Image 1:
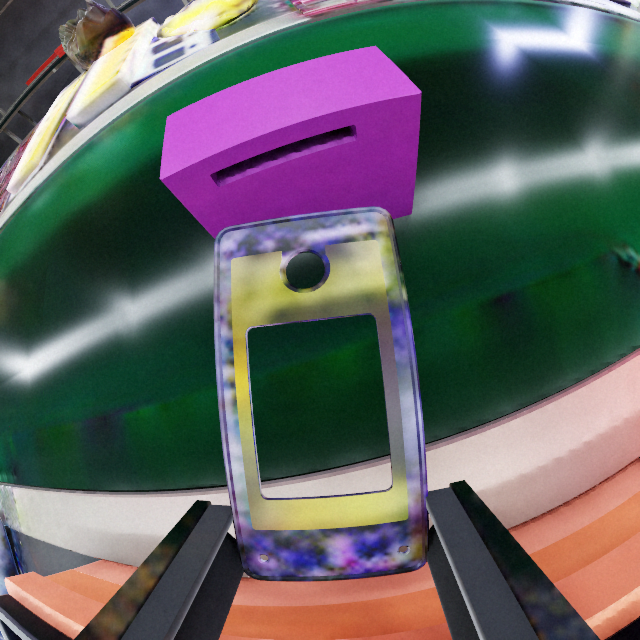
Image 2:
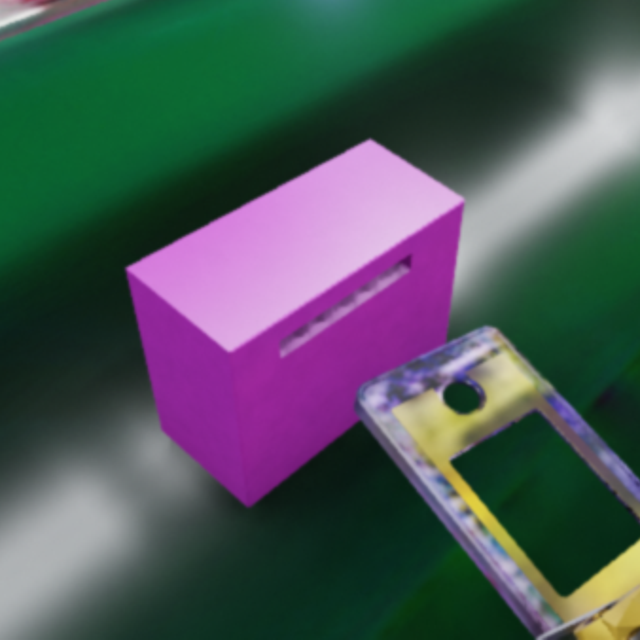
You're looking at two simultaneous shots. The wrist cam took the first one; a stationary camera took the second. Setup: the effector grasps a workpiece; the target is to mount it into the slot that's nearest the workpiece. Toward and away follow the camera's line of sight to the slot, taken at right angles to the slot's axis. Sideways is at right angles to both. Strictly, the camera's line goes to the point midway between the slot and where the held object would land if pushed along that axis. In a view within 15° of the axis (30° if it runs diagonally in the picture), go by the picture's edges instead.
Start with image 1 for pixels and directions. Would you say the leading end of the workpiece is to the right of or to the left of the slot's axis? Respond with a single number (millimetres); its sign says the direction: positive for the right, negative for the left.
-0.4
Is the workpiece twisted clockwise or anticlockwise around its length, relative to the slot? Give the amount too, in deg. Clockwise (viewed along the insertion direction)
5° clockwise
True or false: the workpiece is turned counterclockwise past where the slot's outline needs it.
False
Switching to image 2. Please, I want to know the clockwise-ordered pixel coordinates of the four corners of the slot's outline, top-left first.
x=279, y=341, x=412, y=252, x=410, y=270, x=280, y=359
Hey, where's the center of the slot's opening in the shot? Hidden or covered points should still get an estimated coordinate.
x=349, y=303
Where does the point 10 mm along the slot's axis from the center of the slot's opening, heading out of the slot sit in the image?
x=373, y=321
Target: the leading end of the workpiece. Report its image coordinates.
x=423, y=359
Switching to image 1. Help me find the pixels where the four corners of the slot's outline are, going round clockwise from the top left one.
x=209, y=174, x=355, y=124, x=357, y=140, x=218, y=187
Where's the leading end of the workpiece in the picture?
x=301, y=218
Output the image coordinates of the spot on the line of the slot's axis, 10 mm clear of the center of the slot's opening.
x=289, y=172
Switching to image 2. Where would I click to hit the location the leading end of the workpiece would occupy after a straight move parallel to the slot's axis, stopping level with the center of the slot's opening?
x=348, y=304
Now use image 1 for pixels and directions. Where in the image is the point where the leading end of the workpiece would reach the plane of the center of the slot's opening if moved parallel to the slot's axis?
x=282, y=155
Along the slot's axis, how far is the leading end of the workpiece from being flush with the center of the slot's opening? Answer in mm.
30.1 mm
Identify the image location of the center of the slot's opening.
x=283, y=154
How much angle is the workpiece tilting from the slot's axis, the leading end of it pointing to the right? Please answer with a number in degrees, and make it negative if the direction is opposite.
9
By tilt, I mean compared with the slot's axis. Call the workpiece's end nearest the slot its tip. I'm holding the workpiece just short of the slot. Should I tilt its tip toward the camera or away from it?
Away from the camera.
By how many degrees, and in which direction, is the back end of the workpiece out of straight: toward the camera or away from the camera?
6°, away from the camera
